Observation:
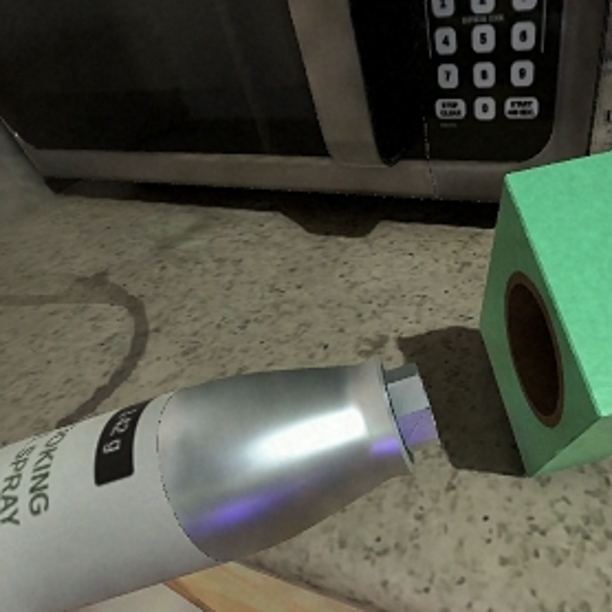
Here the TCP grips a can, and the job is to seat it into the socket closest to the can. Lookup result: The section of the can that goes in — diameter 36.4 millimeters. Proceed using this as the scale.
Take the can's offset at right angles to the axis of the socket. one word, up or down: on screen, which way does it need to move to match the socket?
up

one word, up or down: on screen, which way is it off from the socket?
down

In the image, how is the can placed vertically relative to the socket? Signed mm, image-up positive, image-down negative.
-7.7 mm

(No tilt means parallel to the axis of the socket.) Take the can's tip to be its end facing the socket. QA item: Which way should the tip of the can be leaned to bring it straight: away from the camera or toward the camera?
The tip should be leaned 4° away from the camera.

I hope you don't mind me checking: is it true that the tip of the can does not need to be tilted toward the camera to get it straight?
Yes

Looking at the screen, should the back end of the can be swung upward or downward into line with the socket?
upward

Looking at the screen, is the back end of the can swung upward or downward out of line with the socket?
downward
